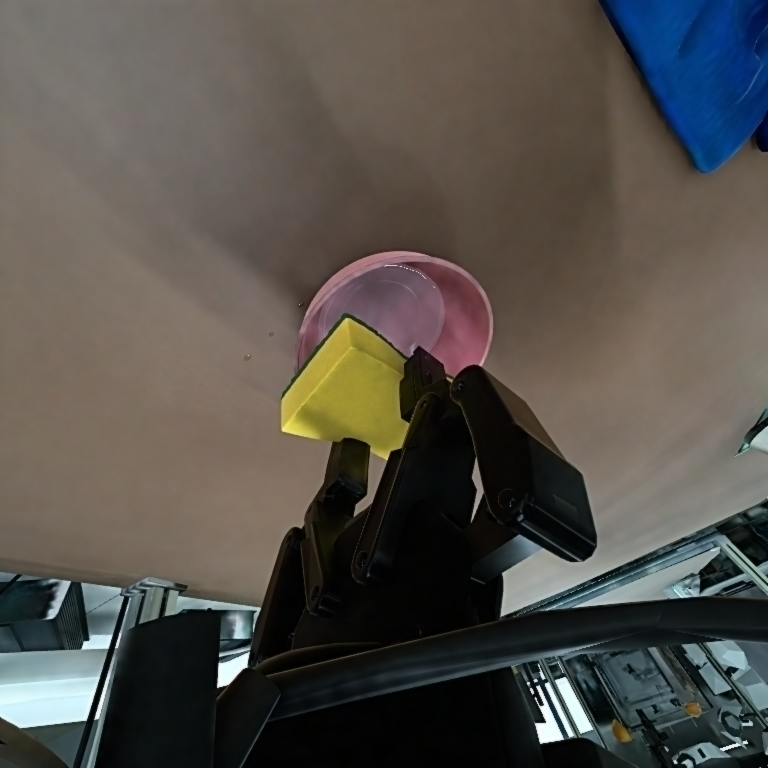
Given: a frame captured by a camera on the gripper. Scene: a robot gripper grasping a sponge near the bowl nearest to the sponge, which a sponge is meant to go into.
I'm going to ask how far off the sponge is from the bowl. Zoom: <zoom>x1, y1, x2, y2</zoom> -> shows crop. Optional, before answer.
<zoom>130, 70, 590, 530</zoom>
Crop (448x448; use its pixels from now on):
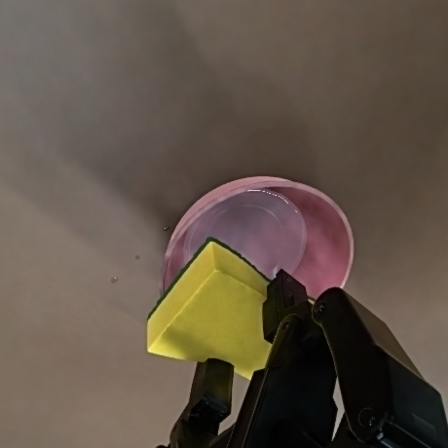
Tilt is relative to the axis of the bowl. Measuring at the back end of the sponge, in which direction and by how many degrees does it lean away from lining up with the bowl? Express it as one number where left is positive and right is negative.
+3°
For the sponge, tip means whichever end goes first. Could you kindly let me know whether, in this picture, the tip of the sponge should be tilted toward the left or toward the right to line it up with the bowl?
The tip should be tilted toward the left.
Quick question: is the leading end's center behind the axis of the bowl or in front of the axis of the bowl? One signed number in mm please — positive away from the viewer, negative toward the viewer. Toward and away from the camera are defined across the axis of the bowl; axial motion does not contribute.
4
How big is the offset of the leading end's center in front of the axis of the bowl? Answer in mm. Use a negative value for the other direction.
-4
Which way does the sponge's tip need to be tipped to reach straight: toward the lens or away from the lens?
Away from the lens, by 3°.
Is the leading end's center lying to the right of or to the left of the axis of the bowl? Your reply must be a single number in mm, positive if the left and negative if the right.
20
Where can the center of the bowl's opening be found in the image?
(261, 282)
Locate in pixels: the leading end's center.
(240, 307)
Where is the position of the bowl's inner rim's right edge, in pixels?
(350, 245)
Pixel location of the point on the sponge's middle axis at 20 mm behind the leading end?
(246, 329)
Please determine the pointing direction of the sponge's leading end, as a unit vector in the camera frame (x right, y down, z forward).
[-0.21, -0.69, 0.69]
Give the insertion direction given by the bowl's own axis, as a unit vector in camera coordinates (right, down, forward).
[-0.24, -0.64, 0.73]
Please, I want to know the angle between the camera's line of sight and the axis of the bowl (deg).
40 degrees
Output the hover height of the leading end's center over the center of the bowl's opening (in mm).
11 mm
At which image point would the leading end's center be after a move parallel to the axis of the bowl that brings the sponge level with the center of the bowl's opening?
(237, 296)
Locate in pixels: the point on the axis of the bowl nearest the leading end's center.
(266, 292)
